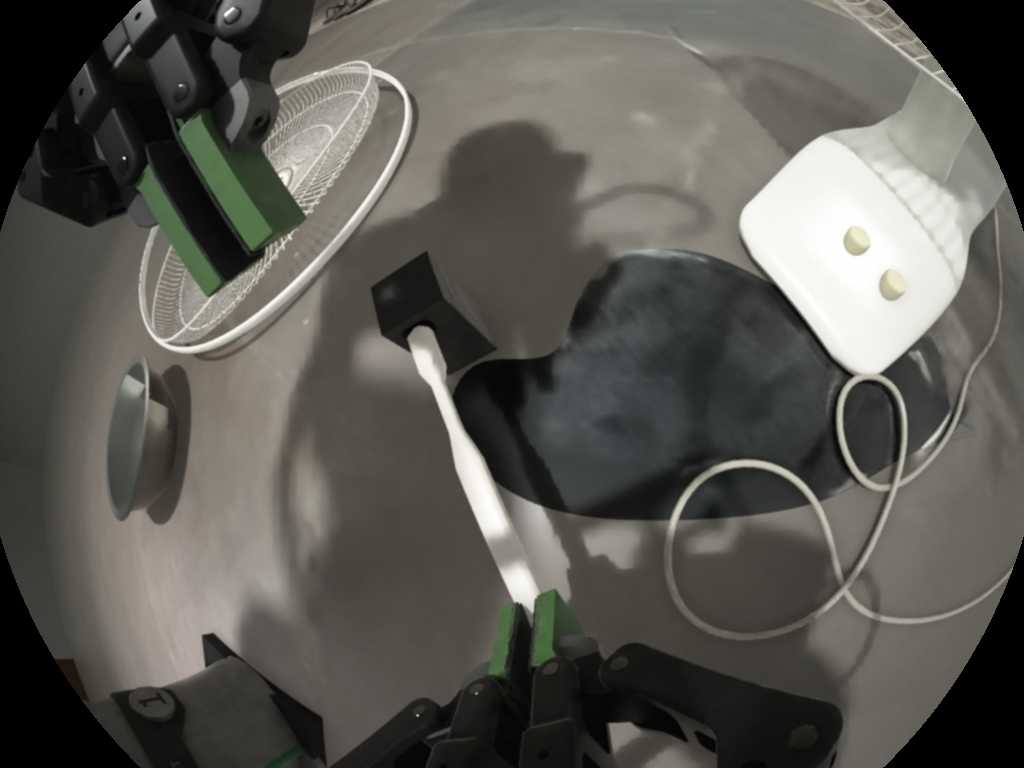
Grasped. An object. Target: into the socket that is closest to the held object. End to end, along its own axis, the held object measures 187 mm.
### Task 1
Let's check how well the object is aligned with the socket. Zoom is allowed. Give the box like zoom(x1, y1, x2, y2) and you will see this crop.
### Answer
zoom(350, 280, 480, 410)
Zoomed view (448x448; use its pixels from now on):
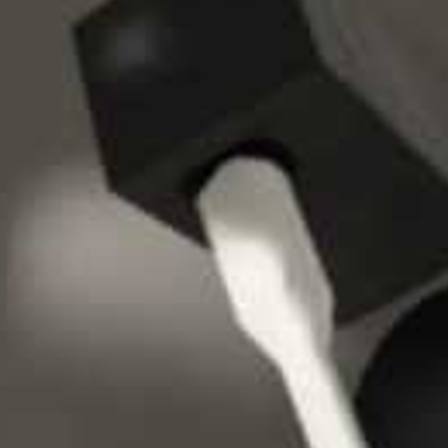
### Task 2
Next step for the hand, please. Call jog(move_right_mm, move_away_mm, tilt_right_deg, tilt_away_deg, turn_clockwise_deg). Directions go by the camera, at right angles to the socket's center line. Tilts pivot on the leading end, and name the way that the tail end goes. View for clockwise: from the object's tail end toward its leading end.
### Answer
jog(0.3, 5.6, -2, 2, 0)
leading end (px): [234, 169]
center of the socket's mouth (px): [238, 176]
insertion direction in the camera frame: [-0.37, -0.86, 0.36]
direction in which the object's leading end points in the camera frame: [-0.40, -0.83, 0.38]
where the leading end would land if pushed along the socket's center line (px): [230, 156]
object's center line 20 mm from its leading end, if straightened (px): [272, 288]
